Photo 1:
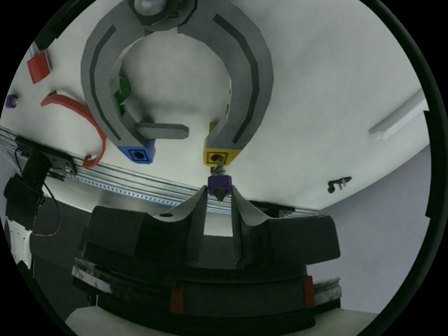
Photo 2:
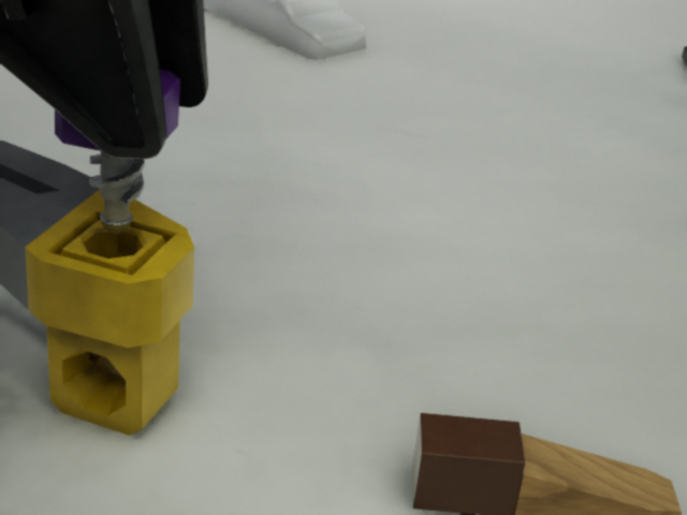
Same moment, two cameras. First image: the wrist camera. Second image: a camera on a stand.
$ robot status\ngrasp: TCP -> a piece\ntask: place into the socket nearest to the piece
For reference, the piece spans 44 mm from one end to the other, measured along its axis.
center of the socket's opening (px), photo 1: (216, 158)
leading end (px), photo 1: (219, 159)
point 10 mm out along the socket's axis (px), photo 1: (216, 166)
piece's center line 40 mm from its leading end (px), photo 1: (220, 197)
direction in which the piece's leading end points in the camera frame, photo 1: [-0.03, -0.85, 0.52]
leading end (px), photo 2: (116, 228)
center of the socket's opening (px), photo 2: (113, 241)
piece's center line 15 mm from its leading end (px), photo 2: (117, 166)
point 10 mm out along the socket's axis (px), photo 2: (113, 200)
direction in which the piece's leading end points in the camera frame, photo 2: [-0.12, 0.85, 0.51]
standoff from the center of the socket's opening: 1.8 mm
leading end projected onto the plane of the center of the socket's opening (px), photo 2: (116, 235)
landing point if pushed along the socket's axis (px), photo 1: (219, 158)
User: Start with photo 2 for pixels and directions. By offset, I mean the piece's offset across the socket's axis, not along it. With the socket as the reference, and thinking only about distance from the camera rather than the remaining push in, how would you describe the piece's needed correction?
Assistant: Closer to the camera
